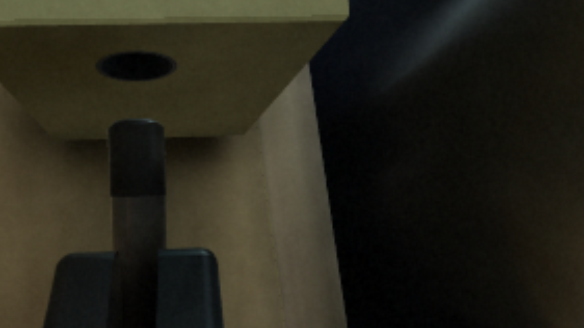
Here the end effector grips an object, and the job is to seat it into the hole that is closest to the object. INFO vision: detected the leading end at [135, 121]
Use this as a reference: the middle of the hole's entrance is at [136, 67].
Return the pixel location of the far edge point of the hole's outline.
[137, 80]
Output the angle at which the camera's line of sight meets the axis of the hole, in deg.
69°
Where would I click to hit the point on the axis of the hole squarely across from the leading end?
[138, 127]
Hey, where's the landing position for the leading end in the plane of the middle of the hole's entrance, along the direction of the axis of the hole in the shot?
[133, 58]
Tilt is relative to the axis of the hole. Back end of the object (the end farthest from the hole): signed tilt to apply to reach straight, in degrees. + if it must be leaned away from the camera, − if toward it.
-8°
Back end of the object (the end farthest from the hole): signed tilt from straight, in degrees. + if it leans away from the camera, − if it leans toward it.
8°
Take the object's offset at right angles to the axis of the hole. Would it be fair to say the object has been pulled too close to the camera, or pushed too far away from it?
pulled
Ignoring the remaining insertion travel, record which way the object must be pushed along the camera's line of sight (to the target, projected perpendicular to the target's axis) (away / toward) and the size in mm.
Away, 3.2 mm
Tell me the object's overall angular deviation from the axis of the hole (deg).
8°
